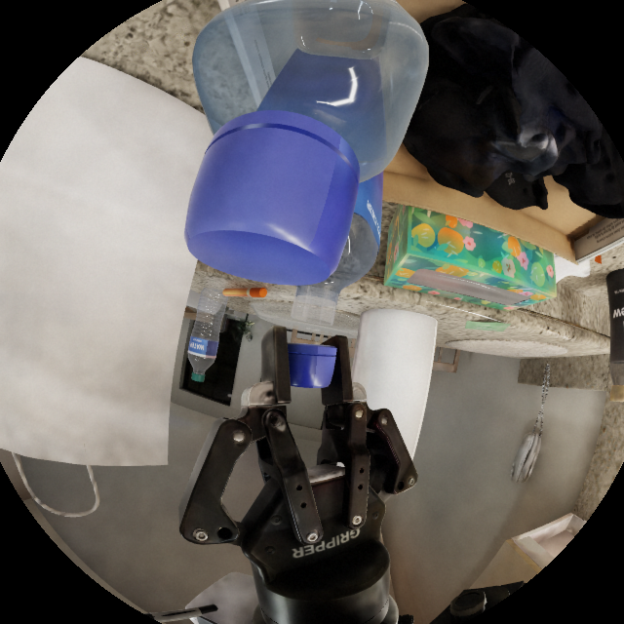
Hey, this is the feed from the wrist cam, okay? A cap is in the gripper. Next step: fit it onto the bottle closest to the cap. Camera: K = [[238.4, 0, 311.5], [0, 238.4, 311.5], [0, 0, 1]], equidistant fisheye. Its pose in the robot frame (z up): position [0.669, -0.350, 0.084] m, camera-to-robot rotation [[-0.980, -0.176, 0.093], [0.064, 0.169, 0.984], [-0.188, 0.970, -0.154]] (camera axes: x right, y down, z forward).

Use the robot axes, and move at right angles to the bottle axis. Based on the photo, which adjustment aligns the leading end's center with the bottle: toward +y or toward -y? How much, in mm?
Can't tell exactly from this view: probably between 3.0 mm +y and 20.0 mm +y. A closer look or another angle would help.
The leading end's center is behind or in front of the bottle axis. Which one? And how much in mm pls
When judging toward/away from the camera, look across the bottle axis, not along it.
Hard to tell from this view: probably between 13.0 mm in front and 8.0 mm behind. I'd look again from closer, or from another side.
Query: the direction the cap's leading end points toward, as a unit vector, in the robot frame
[0.12, 0.00, -0.99]
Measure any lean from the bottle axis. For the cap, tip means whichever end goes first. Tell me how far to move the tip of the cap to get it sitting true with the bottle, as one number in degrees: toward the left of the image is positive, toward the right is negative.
-7°
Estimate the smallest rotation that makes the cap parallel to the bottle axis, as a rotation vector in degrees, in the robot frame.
[0, 7, 0]
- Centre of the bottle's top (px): (312, 320)
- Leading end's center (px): (307, 344)
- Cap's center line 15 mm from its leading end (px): (305, 372)
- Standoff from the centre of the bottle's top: 14.2 mm
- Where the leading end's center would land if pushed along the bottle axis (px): (312, 318)
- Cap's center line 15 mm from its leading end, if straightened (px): (302, 371)
